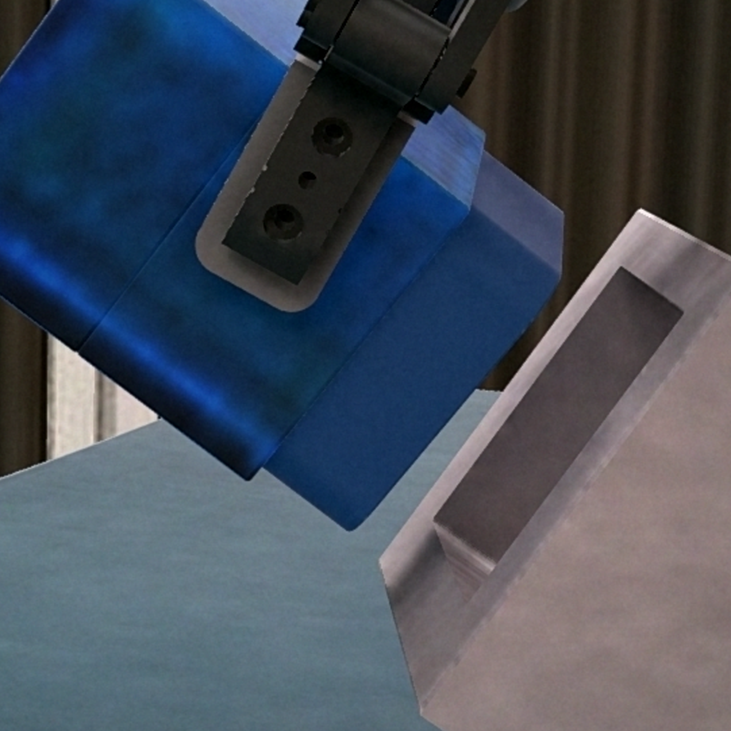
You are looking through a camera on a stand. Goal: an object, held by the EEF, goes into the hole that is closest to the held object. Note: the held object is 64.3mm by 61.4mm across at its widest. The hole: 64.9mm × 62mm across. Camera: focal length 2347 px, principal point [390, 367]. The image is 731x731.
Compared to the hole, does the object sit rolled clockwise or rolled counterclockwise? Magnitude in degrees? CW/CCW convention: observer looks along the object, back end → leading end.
clockwise, 11°
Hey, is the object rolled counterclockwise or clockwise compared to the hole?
clockwise
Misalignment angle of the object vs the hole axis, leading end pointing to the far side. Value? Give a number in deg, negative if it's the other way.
-1
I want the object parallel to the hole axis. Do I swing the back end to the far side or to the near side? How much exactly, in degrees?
near side, 1°
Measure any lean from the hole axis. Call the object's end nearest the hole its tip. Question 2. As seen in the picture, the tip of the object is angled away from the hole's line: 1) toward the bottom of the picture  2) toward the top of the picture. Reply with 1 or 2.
1
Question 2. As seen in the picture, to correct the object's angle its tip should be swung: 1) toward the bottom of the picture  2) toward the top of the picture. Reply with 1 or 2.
2
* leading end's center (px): [461, 368]
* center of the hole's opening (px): [548, 423]
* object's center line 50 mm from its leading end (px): [241, 199]
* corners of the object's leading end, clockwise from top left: [565, 204], [565, 289], [346, 549], [374, 434]
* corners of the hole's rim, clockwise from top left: [620, 265], [686, 310], [465, 605], [431, 519]
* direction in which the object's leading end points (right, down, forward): [0.79, 0.60, 0.13]
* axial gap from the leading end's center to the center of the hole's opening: 18.9 mm
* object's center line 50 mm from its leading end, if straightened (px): [236, 206]
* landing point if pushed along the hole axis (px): [544, 428]
